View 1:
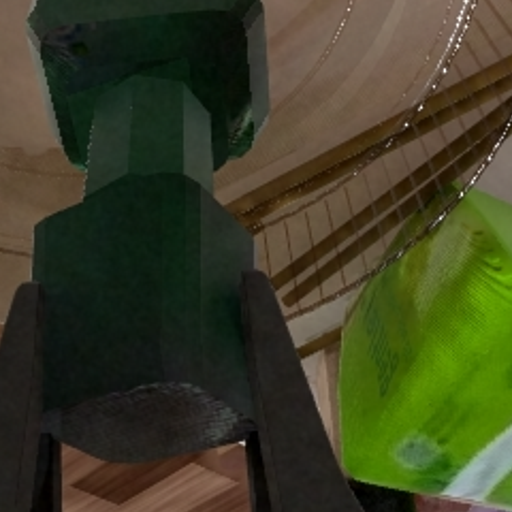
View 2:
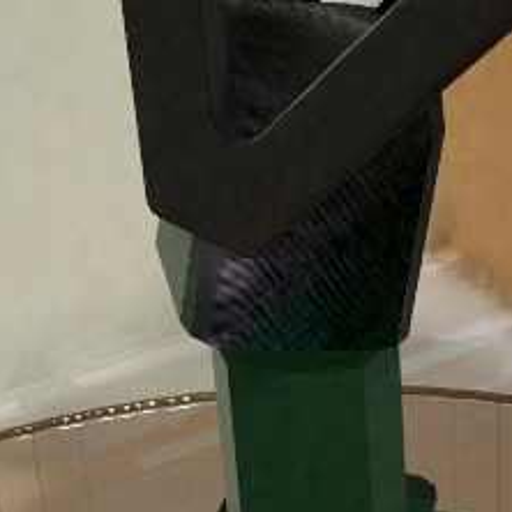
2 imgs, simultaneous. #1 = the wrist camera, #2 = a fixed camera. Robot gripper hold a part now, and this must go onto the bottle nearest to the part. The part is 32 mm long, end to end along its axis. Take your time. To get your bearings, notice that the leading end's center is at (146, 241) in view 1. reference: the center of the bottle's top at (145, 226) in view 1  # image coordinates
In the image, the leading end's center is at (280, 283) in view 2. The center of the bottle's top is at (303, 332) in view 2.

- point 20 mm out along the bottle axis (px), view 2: (293, 189)
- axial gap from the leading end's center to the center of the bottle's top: 0.007 m
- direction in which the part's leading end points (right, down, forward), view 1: [0.01, -0.85, 0.52]
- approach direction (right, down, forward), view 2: [0.06, 0.86, 0.50]
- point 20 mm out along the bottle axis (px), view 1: (142, 315)
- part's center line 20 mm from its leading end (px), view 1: (146, 352)
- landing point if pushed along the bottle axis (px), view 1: (147, 214)
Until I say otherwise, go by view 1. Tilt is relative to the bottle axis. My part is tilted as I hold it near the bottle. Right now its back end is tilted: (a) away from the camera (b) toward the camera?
a
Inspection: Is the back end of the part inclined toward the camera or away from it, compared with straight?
The back end is inclined 12° away from the camera.
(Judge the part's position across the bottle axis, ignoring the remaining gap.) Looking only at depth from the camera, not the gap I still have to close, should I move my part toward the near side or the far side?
Toward the far side.
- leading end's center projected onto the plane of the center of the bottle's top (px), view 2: (283, 328)
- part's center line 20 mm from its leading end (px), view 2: (303, 142)
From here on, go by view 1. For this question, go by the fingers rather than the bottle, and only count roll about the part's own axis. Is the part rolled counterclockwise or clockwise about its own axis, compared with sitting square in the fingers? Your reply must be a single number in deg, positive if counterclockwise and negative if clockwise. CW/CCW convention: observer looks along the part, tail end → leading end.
+31
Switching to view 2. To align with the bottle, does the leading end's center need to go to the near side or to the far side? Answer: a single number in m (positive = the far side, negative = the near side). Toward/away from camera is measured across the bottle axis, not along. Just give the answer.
-0.001
